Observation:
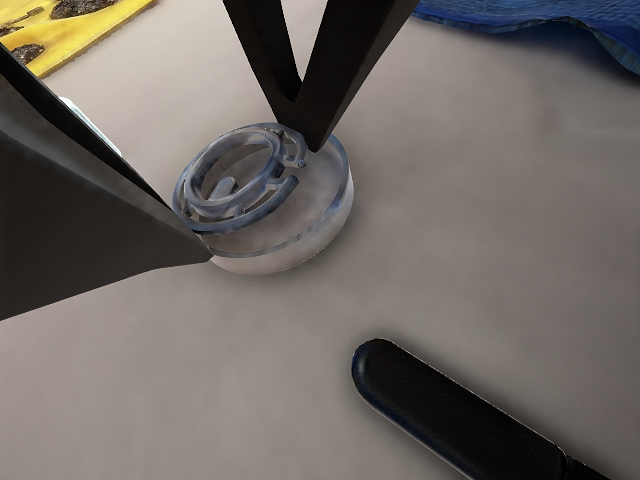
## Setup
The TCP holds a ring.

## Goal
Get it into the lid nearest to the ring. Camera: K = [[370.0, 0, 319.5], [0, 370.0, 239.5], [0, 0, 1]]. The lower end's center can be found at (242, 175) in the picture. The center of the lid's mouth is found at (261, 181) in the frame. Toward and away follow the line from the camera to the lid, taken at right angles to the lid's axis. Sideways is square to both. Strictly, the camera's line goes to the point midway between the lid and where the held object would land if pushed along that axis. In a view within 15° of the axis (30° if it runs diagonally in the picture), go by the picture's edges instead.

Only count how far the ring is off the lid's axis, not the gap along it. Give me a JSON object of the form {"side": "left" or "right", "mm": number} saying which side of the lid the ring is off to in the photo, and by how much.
{"side": "left", "mm": 3}
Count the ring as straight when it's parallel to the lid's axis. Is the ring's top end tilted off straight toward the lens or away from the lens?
Away from the lens, 6.1 degrees.
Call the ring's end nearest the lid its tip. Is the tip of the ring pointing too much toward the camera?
Yes
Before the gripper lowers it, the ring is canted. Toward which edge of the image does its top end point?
Left
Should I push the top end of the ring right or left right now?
Right
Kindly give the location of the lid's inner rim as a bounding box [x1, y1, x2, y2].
[183, 124, 343, 252]
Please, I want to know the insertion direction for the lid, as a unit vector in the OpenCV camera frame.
[0.25, 0.55, 0.80]
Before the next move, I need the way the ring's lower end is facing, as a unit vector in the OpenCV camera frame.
[0.33, 0.60, 0.73]
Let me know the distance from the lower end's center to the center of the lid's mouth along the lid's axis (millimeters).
4 mm
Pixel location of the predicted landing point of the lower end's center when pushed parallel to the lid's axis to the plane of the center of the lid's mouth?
(248, 184)
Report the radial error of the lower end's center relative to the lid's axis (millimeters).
4 mm
